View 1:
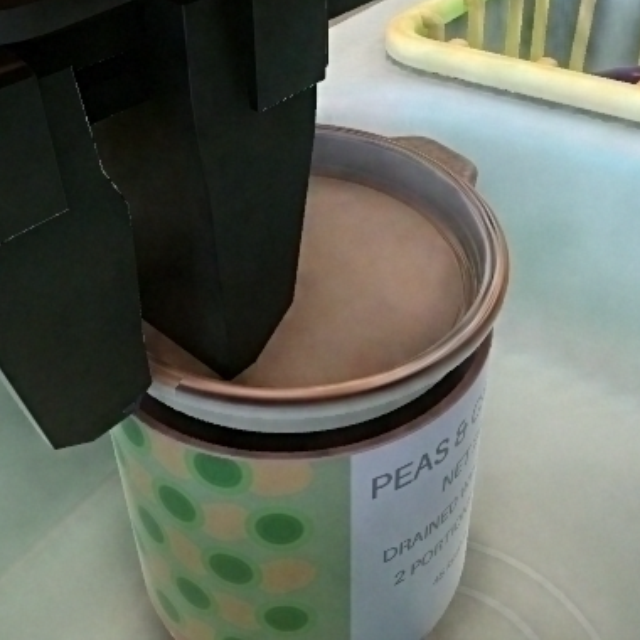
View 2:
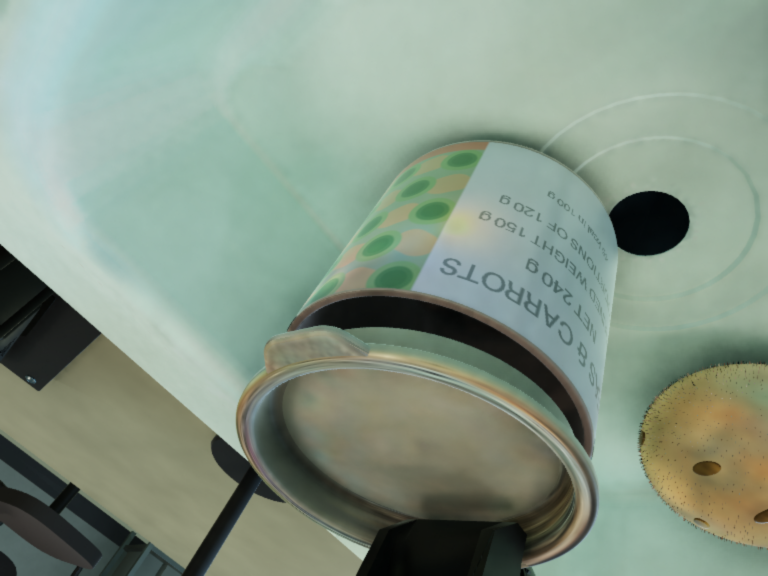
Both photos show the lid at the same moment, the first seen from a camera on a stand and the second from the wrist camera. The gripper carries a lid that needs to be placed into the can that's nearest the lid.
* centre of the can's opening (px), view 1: (295, 307)
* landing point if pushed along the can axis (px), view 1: (292, 308)
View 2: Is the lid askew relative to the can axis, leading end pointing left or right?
left
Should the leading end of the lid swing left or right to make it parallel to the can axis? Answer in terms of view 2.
right
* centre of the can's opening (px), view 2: (423, 414)
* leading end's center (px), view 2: (415, 438)
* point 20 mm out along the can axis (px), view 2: (386, 505)
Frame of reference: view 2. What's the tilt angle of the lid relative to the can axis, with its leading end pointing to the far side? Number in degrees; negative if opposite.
1.8
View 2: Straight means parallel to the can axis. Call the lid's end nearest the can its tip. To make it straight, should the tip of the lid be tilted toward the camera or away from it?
The tip should be tilted 1.8° toward the camera.
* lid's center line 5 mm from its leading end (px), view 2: (409, 461)
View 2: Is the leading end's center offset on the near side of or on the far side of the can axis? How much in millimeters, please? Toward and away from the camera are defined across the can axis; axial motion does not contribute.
0.4 mm to the far side
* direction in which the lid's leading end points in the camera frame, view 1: [-0.04, 0.78, 0.63]
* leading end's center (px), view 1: (291, 280)
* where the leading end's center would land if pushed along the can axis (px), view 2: (424, 415)
